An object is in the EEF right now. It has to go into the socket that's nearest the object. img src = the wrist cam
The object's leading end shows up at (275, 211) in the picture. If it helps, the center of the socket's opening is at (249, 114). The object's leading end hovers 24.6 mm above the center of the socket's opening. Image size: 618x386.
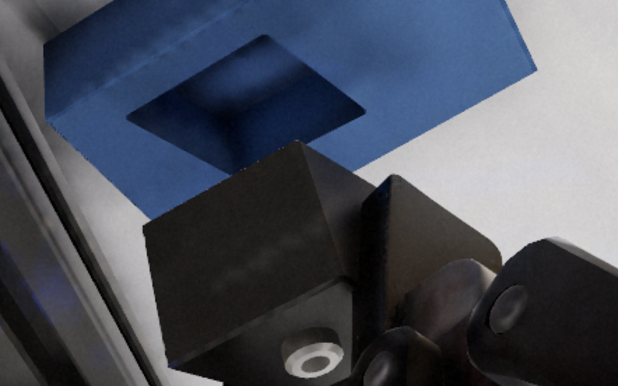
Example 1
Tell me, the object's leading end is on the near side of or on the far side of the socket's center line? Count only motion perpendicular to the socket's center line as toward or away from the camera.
near side
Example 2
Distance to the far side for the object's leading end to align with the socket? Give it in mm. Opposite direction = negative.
0.8
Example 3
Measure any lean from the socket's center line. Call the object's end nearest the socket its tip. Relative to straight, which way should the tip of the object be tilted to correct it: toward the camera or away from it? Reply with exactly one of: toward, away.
away
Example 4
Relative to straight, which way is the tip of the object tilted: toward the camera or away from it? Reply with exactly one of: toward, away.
toward
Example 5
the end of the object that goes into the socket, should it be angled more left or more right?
right
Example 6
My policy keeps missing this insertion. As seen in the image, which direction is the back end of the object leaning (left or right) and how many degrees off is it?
Right, 2 degrees
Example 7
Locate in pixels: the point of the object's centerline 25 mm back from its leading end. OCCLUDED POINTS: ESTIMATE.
(315, 350)
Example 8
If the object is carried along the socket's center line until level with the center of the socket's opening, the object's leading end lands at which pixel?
(249, 111)
